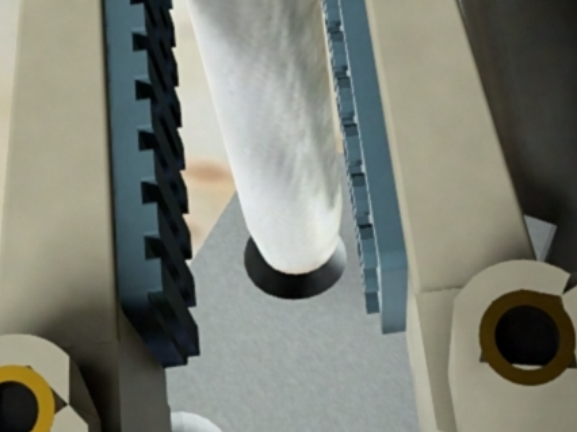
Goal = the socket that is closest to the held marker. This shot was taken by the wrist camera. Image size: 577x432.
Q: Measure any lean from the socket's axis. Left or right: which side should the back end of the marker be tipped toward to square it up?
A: Right
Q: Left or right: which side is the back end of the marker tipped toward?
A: Left
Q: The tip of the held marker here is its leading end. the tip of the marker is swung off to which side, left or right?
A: right
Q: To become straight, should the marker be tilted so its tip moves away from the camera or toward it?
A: It should be tilted so its tip moves toward the camera.
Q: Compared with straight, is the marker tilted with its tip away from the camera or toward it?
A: It's tilted with its tip away from the camera.
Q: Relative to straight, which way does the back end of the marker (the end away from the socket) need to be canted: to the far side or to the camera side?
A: Far side
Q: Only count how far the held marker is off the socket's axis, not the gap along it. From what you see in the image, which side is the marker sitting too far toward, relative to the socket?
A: The right
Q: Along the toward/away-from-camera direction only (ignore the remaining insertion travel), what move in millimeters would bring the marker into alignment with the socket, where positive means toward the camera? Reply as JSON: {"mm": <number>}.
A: {"mm": -9.6}
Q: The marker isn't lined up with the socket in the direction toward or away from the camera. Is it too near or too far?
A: Too near
